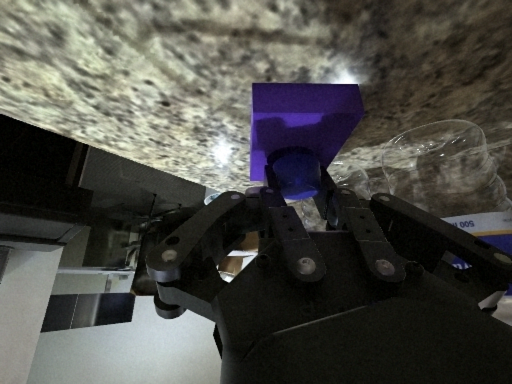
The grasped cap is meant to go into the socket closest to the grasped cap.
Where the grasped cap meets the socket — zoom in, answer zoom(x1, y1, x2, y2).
zoom(240, 120, 350, 230)
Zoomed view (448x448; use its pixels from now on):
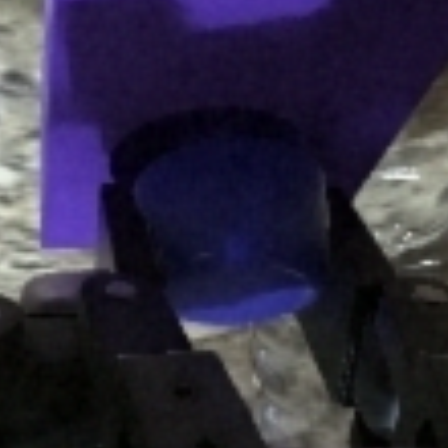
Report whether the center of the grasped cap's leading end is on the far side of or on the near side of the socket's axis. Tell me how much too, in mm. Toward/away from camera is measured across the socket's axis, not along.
far side, 1.8 mm
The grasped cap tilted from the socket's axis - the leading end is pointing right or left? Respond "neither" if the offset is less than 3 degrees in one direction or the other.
neither
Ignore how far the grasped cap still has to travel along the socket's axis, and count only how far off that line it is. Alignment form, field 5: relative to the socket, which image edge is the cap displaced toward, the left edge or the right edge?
Right edge
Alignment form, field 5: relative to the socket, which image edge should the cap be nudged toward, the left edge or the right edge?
Left edge
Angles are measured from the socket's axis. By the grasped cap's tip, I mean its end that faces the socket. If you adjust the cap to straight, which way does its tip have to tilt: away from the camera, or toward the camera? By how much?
Toward the camera, 3 degrees
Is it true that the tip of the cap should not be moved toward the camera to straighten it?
No
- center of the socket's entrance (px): (206, 160)
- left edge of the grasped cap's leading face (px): (134, 196)
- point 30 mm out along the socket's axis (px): (221, 329)
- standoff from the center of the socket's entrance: 4.6 mm
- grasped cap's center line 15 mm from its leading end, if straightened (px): (235, 270)
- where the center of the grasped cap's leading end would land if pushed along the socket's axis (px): (224, 163)
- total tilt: 4 degrees
